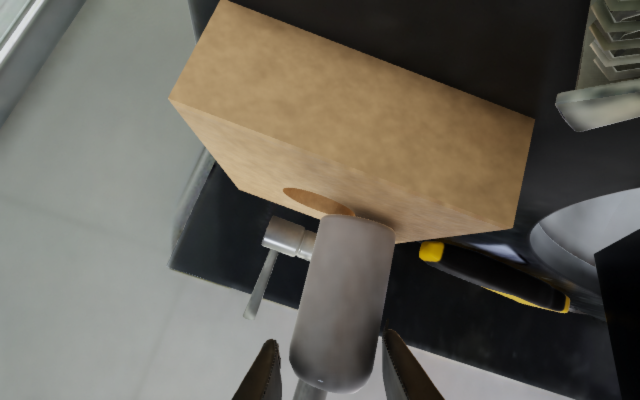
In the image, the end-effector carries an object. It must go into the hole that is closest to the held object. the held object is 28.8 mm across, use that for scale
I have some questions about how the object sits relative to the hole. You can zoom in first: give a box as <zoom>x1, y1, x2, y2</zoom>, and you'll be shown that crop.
<zoom>140, 70, 470, 400</zoom>
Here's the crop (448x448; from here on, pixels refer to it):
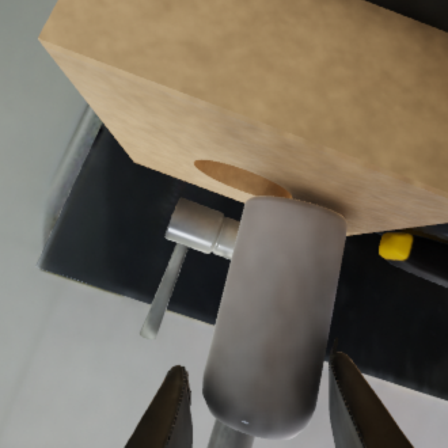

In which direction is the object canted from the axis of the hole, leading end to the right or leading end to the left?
Left

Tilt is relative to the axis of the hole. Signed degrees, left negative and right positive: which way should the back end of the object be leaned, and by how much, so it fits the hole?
-6°

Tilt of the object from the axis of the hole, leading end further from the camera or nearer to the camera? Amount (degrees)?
Further, 1°

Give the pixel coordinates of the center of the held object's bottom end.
(296, 209)

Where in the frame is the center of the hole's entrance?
(242, 181)

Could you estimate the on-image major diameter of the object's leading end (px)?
103 px

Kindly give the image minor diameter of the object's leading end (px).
20 px

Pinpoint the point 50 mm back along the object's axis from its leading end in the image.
(255, 402)

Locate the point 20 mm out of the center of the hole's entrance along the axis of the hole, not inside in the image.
(218, 247)

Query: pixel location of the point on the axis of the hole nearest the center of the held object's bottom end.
(239, 190)

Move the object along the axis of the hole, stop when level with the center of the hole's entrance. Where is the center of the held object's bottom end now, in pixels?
(299, 200)

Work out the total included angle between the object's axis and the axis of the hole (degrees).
6°
